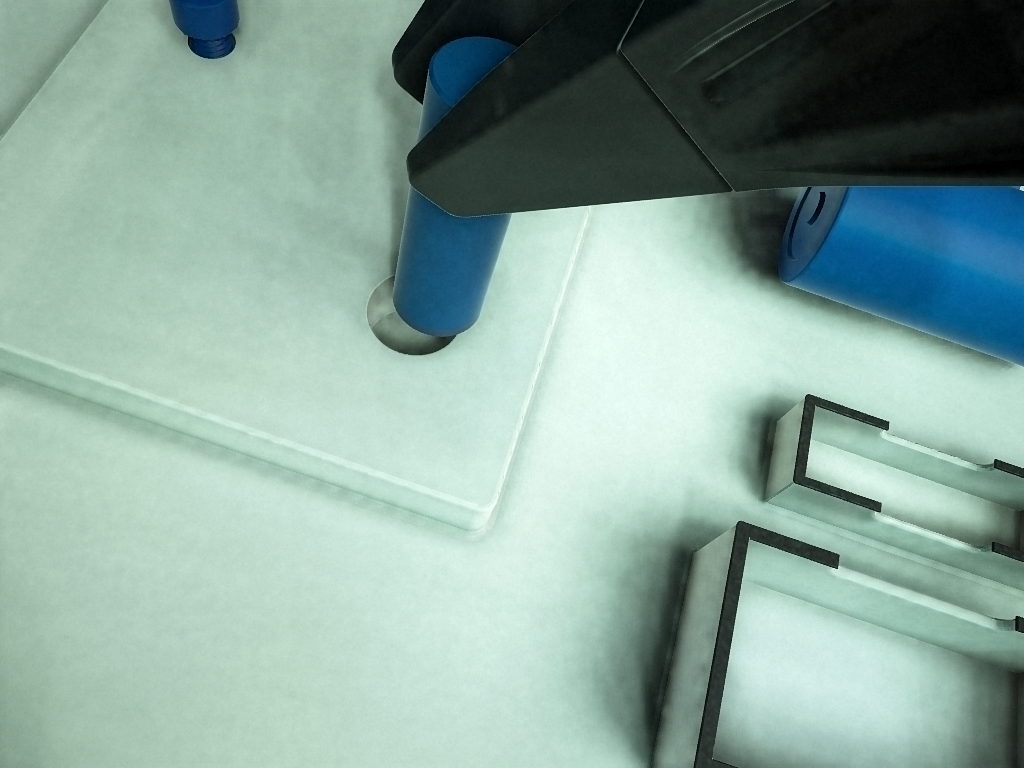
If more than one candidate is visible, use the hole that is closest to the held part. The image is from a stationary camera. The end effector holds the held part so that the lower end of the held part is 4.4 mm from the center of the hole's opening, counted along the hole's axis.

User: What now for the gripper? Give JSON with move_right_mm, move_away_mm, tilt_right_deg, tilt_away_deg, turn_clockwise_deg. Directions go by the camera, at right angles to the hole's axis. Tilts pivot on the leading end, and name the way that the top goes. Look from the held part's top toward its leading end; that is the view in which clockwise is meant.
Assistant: {"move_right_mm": -3.6, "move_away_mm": -0.6, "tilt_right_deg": -2, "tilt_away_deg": -5, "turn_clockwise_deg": 0}
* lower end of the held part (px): (437,300)
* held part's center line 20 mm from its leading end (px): (455,225)
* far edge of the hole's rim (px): (421,272)
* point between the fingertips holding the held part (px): (426,149)
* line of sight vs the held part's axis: 36°
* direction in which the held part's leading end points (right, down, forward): [-0.21, 0.50, 0.84]
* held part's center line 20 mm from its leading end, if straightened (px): (448,234)
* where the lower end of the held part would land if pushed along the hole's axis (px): (435,312)
